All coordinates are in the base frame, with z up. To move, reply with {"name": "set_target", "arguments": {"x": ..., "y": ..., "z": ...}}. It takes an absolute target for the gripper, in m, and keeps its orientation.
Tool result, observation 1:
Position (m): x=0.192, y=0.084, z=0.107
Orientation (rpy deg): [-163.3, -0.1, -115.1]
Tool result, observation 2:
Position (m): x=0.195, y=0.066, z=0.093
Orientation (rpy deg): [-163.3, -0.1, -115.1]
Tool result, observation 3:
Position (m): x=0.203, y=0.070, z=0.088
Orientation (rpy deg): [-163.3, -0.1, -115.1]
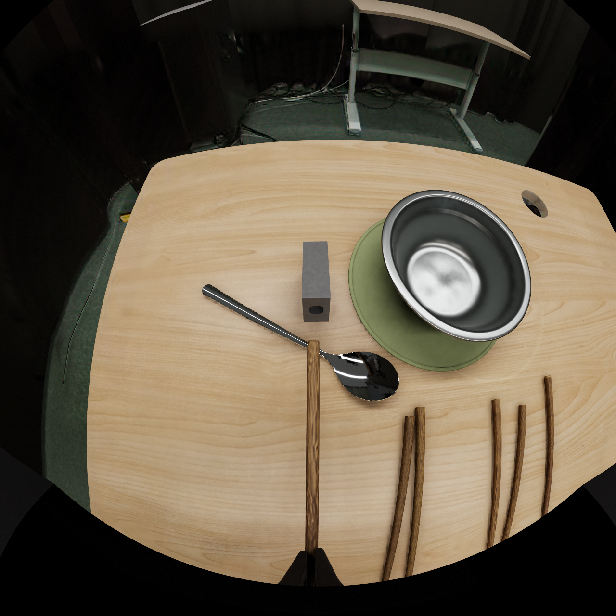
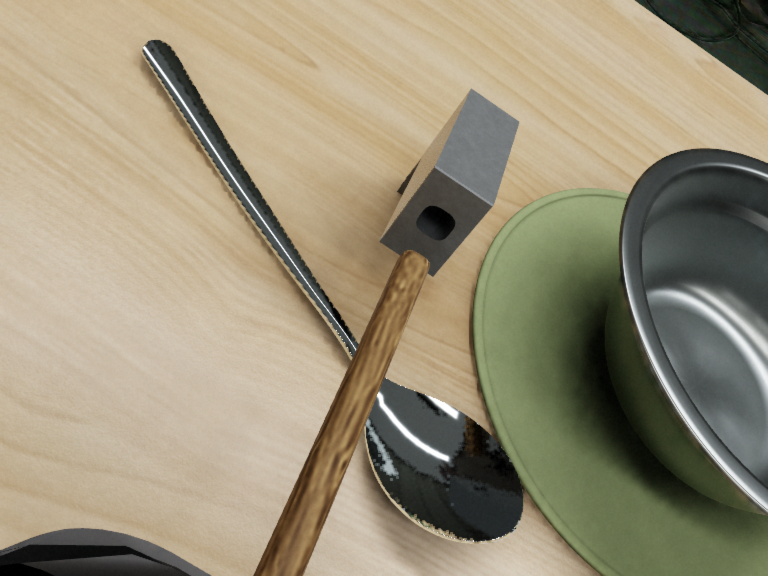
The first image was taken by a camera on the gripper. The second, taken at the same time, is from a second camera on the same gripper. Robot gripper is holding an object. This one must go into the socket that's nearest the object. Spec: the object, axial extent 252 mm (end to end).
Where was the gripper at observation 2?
x=0.195, y=0.066, z=0.093
